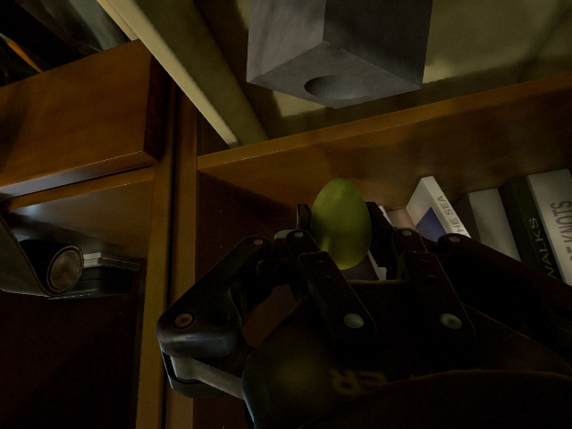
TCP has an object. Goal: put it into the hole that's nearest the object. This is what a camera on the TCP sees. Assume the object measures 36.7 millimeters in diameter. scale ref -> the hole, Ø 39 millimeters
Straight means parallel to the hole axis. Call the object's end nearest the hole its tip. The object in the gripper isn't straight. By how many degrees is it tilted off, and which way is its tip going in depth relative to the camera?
19.0°, tip away from the camera
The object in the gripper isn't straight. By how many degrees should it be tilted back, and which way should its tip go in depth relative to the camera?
19.0°, tip toward the camera
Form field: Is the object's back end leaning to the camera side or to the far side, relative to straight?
The back end leans 19.0° to the camera side.
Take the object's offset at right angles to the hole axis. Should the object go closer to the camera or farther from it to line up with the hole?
Closer
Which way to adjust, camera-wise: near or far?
Near.
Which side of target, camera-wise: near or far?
Far.
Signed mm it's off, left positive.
-6 mm
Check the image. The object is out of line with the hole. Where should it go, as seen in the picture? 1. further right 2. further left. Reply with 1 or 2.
2
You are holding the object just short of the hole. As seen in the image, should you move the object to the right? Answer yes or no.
No
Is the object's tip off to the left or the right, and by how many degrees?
The left, 3.6°
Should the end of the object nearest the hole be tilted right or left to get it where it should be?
right
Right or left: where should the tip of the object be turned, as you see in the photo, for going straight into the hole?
right
